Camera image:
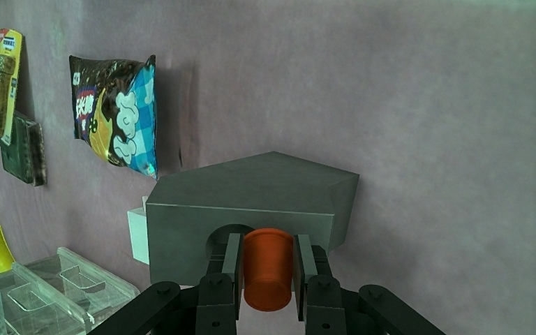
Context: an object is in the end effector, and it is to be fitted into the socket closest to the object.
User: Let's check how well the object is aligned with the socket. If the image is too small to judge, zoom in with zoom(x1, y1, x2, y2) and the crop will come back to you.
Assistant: zoom(190, 125, 400, 335)
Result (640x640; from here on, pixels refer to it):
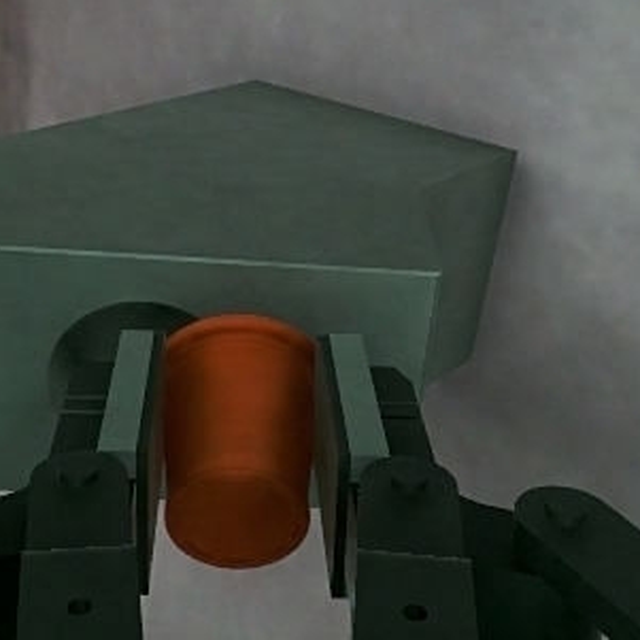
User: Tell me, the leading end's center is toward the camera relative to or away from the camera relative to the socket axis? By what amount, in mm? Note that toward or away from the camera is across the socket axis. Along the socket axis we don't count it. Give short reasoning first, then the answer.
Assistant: Leading end at (239, 383), socket at (142, 383)
Gap along the axis ≈ 7.0 mm
Pushed straight in, it lands at (239, 358)
Its miss has a component of 29.9 px toward the camera
Scale that way ≈ 4.84 px/mm
Offset = 29.9 / 4.84 = 6.2 mm
Answer: toward, 6.2 mm
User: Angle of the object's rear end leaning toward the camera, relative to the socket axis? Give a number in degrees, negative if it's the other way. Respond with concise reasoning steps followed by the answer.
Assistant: Leading end at (239, 383)
20 mm back along its center line: (237, 477)
If it were straight, that would be at (239, 462)
The difference has a component of 15.7 px away from the camera
At about 5.28 px/mm, that's 15.7 / 5.28 = 3.0 mm
Its rear end leans asin(3.0 / 20) = 9° that way, so its leading end points toward the camera
Answer: -9
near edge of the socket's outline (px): (146, 301)
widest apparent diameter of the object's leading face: 187 px
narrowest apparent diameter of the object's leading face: 136 px
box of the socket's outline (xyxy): [46, 301, 237, 459]
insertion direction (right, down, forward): [0.00, -0.41, 0.91]
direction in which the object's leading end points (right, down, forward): [0.01, -0.54, 0.84]
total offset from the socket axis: 17.6 mm
